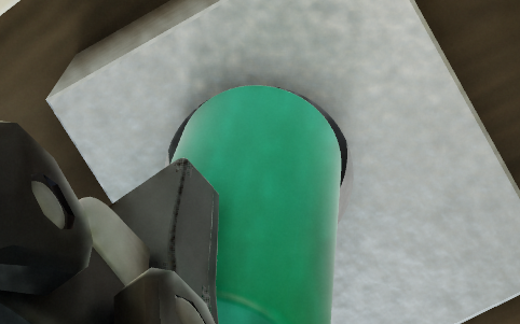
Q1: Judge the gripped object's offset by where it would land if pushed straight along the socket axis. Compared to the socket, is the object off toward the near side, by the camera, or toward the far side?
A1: Toward the near side, 4.7 mm.
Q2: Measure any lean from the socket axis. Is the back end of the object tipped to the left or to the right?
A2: left
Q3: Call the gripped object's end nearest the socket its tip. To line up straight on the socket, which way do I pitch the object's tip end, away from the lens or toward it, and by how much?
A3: Away from the lens, 7°
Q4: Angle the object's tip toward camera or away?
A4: away
